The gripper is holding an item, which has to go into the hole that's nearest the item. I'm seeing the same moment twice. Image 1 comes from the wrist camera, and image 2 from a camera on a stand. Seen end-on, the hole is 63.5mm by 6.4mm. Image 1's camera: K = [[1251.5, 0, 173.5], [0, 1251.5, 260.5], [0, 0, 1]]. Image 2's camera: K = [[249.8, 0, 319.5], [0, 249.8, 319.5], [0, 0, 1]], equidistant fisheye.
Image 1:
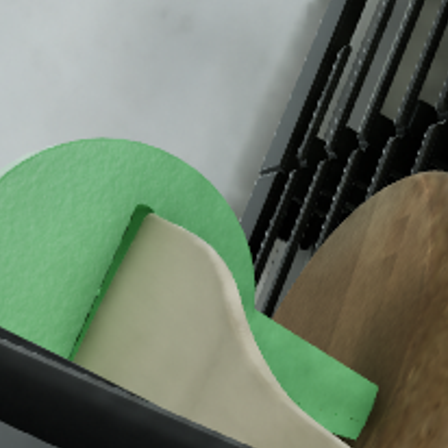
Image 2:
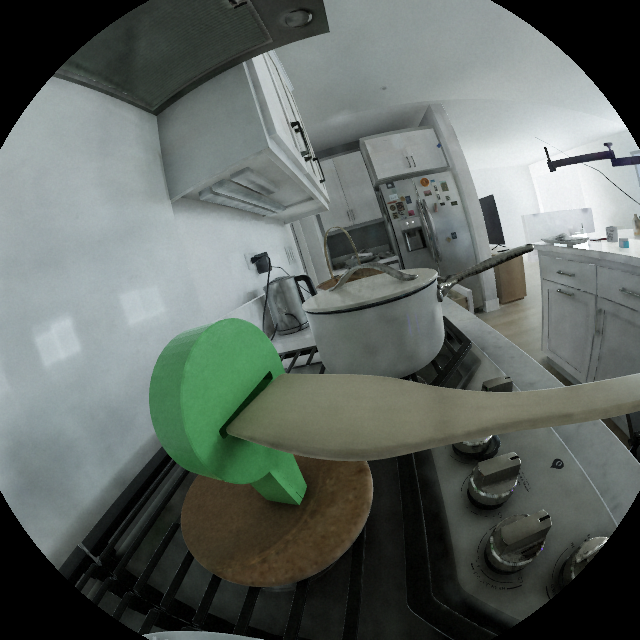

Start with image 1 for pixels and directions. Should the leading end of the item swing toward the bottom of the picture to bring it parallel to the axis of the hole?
yes
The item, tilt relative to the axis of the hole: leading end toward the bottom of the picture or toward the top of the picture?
up
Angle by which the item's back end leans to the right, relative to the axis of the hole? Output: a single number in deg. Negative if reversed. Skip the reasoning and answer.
3
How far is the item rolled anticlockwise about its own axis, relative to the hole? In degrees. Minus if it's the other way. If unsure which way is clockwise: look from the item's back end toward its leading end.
-1
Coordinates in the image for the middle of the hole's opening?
(106, 296)
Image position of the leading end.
(107, 296)
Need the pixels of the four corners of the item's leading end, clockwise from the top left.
(142, 216), (150, 220), (73, 375), (65, 371)
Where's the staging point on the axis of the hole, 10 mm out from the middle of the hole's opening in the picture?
(113, 298)
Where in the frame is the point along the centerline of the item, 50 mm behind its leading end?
(154, 338)
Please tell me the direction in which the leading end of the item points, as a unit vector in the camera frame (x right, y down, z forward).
[-0.31, -0.21, 0.93]
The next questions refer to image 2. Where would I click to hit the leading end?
(254, 399)
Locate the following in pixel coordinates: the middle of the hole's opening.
(249, 400)
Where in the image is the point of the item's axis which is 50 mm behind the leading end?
(334, 410)
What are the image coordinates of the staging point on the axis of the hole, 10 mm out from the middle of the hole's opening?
(263, 400)
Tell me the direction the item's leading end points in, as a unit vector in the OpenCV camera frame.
[-0.90, 0.05, 0.43]
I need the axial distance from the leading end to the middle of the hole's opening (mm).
4 mm
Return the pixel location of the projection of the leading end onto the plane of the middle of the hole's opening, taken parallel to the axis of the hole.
(249, 400)
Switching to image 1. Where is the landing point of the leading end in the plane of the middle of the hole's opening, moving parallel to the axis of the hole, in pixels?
(104, 295)
